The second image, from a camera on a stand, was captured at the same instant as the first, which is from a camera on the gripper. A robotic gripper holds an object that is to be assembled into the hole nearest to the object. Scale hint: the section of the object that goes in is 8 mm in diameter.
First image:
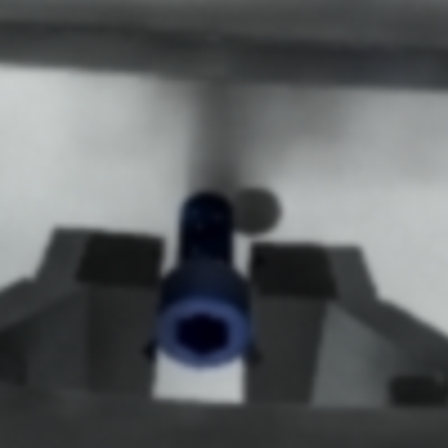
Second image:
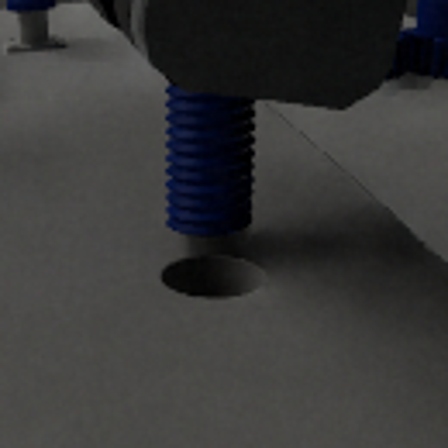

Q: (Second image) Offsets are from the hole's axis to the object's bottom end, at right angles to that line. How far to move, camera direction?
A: 7 mm toward the camera.

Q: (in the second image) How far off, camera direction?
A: 7 mm too far from the camera.

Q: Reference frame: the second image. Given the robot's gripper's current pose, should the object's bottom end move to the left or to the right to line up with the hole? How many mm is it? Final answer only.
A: 0 mm
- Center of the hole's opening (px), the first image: (253, 212)
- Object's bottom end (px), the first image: (206, 211)
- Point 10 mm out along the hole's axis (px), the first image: (256, 251)
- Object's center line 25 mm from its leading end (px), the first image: (203, 318)
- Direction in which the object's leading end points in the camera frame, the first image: [0.02, -0.39, 0.92]
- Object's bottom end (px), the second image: (209, 222)
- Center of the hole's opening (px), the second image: (213, 274)
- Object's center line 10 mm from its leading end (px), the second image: (210, 120)
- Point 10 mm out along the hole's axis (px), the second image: (214, 167)
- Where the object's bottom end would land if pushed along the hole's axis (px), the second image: (209, 243)
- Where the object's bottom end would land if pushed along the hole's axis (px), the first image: (207, 203)
